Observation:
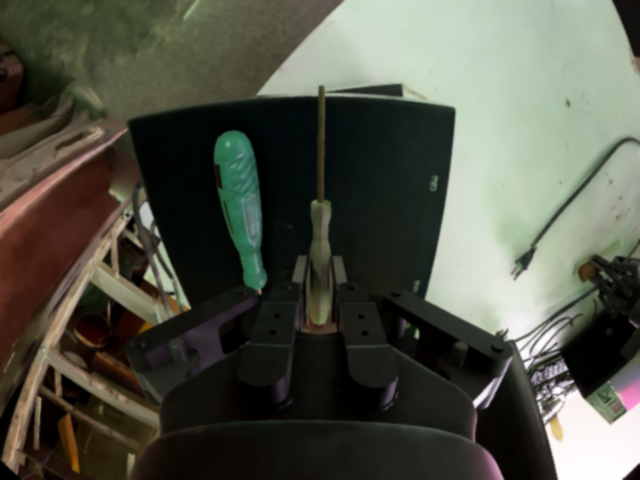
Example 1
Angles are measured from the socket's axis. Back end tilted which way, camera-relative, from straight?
Away from the camera.

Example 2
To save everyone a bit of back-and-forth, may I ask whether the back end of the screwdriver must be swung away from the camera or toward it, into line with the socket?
Toward

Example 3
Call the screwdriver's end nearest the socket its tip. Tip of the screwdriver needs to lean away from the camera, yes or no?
Yes

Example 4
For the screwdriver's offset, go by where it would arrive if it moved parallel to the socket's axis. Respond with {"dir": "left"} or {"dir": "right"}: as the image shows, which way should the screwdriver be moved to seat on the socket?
{"dir": "left"}

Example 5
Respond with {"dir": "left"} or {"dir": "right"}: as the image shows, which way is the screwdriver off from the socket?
{"dir": "right"}

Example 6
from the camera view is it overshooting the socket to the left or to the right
to the right
